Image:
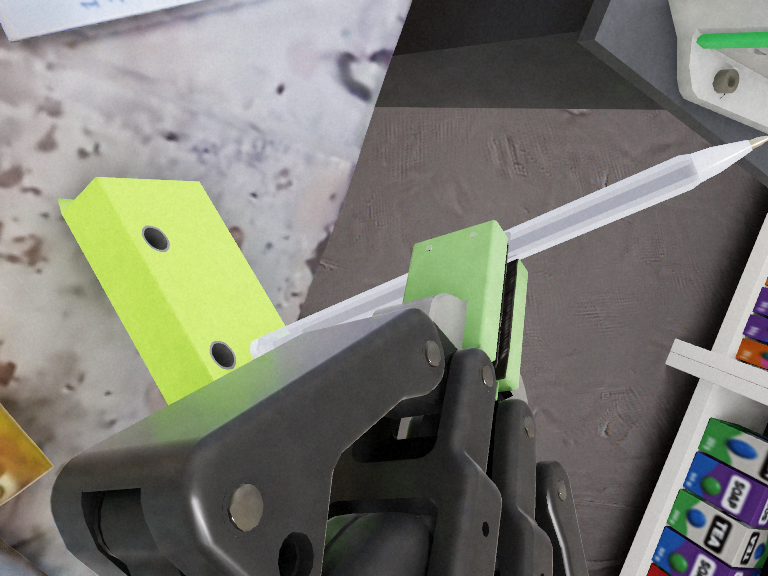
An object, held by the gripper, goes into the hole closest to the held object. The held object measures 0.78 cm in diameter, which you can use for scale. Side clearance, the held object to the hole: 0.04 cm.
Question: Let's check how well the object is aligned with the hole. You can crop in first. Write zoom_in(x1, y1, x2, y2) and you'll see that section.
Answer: zoom_in(190, 280, 340, 430)
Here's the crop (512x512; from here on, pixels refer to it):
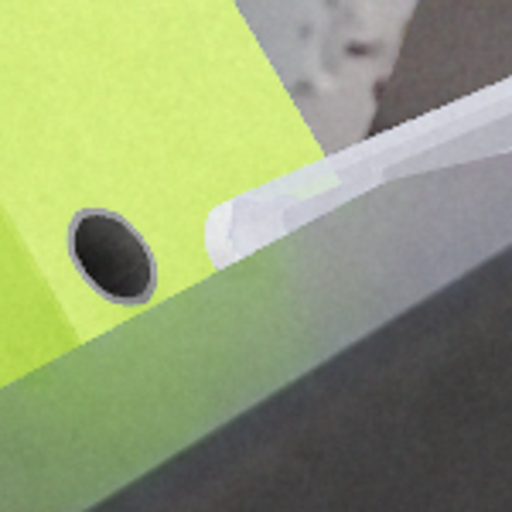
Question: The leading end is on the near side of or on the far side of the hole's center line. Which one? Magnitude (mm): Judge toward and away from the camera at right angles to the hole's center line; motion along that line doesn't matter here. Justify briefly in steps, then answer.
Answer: Leading end at x=230, y=248, hole at x=112, y=256
Gap along the axis ≈ 13.6 mm
Pushed straight in, it lands at x=129, y=322
Its miss has a component of 26.9 px to the near side
Scale that way ≈ 7.3 px/mm
Offset = 26.9 / 7.3 = 3.7 mm
=> 3.7 mm to the near side
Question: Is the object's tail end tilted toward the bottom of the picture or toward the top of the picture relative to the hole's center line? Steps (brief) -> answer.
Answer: Leading end at x=230, y=248
20 mm back along its center line: x=412, y=171
If it were straight, that would be at x=390, y=131
The difference has a component of 45.6 px toward the bottom of the picture
At about 12.05 px/mm, that's 45.6 / 12.05 = 3.8 mm
Its tail end leans asin(3.8 / 20) = 11° that way, so its leading end points toward the top of the picture
=> Down
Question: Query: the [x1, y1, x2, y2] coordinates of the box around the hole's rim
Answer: [74, 215, 150, 298]
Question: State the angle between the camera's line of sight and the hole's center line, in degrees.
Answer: 51
